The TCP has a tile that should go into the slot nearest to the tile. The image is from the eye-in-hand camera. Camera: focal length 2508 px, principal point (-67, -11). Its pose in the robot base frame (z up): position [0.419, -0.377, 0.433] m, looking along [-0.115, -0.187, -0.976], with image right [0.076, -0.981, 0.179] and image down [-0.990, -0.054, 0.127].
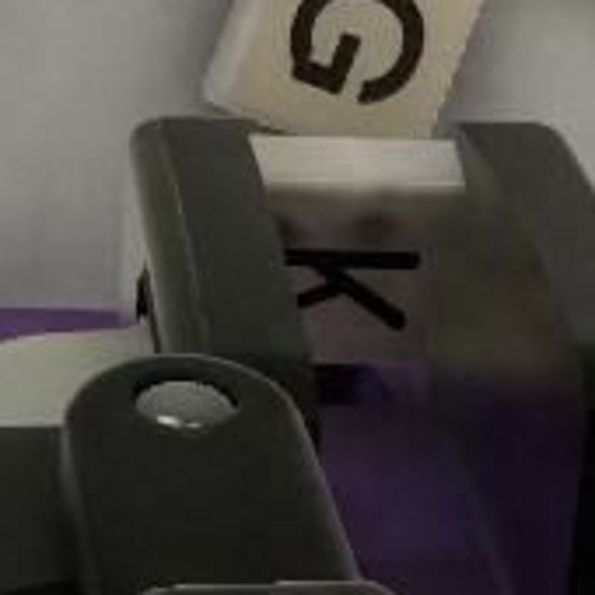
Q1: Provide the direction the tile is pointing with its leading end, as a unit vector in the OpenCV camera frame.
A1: [-0.01, 0.71, 0.70]
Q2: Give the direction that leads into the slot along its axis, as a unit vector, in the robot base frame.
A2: [-0.97, 0.00, -0.22]
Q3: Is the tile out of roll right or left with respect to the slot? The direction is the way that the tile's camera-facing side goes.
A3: Left
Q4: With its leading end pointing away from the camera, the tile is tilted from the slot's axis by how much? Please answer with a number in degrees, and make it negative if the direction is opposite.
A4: 26
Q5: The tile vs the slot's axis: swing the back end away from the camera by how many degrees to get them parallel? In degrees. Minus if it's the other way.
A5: 26
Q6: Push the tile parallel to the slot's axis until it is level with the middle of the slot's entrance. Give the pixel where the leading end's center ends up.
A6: (300, 386)
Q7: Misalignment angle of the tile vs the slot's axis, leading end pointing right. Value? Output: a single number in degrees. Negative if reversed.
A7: 0
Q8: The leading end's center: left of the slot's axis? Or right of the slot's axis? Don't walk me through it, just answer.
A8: Right
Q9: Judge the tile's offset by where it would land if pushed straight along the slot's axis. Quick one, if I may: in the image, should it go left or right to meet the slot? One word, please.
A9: left
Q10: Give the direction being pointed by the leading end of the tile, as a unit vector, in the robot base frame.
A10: [-0.79, -0.16, -0.60]
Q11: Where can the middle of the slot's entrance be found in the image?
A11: (235, 376)
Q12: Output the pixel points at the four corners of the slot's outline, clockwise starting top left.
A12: (72, 347), (364, 353), (401, 406), (97, 401)
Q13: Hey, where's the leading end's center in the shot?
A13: (308, 342)
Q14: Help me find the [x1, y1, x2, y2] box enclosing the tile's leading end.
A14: [171, 311, 448, 374]
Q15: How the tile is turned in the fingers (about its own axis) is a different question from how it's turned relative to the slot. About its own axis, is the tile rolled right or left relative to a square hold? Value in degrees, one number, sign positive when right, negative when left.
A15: -2
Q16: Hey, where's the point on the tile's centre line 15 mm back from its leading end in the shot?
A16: (334, 204)
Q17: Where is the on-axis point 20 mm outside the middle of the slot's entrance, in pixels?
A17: (280, 118)
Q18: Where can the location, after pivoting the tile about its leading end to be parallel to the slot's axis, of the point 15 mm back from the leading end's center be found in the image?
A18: (344, 148)
